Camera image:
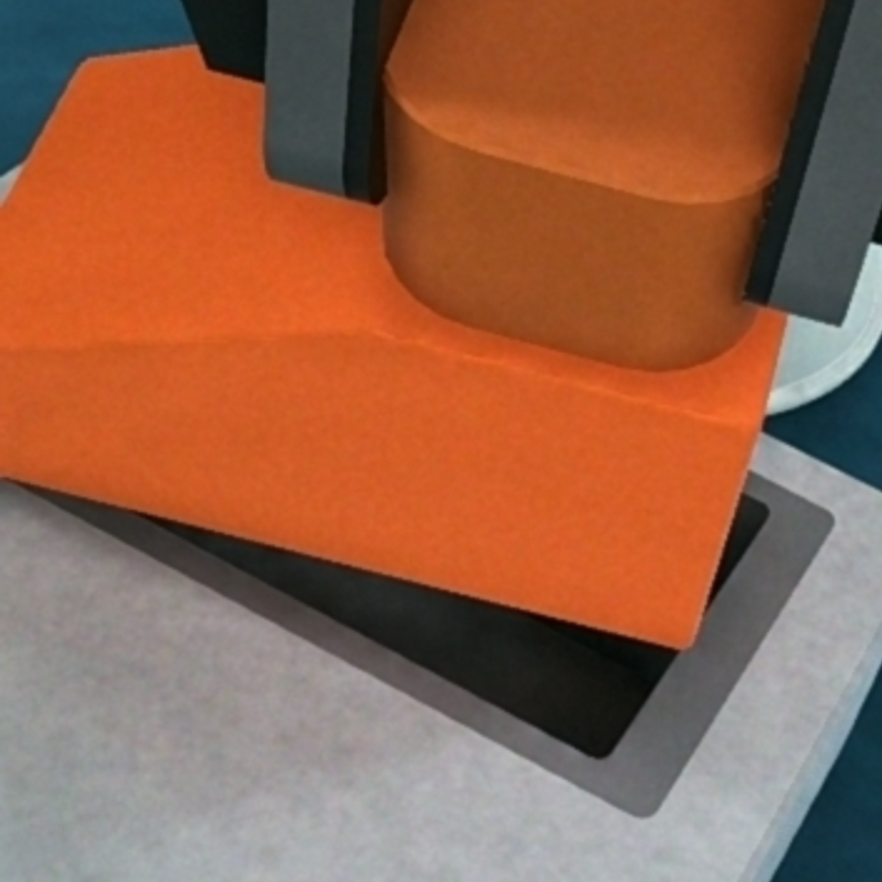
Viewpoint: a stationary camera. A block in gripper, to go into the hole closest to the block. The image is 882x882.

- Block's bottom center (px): [392, 412]
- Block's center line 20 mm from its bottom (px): [387, 285]
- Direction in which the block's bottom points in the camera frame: [-0.18, 0.49, 0.86]
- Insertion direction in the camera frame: [-0.24, 0.66, 0.71]
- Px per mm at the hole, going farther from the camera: 7.9
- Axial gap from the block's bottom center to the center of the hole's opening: 5.2 mm
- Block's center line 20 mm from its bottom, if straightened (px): [410, 246]
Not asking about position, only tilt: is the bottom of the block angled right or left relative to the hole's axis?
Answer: Right
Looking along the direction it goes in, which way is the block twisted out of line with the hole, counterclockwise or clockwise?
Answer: It's twisted 16° counterclockwise out of line.
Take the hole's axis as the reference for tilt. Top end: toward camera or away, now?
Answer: toward
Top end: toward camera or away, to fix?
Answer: away
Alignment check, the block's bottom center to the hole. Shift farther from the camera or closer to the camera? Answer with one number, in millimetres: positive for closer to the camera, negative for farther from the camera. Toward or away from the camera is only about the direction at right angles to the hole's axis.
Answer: 1.5
